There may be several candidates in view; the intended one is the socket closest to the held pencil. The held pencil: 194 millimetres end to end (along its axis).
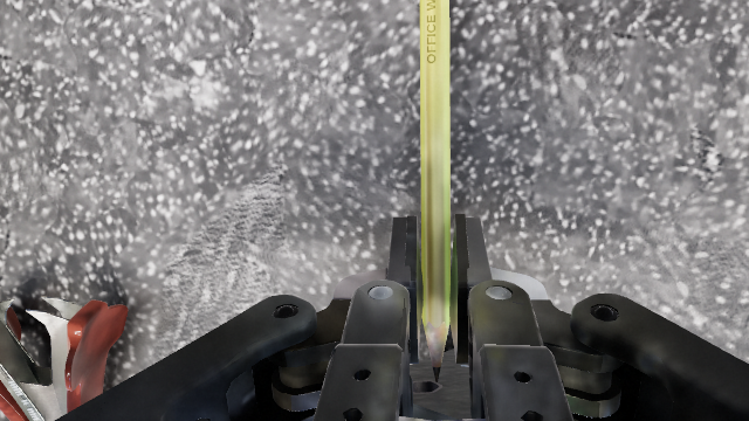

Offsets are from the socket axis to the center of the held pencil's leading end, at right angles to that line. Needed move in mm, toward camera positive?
3.1 mm

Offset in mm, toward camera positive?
-3.1 mm

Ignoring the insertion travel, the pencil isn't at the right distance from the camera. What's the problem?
It's too far from the camera.

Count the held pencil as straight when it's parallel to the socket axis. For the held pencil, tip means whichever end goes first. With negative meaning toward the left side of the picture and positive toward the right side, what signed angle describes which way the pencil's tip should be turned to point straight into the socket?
+3°

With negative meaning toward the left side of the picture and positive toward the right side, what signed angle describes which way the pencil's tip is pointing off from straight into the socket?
-3°

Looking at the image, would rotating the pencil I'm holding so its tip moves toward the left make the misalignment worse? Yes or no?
Yes

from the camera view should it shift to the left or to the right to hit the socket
to the left

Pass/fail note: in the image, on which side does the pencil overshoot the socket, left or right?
Right

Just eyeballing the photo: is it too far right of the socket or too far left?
It's too far right.
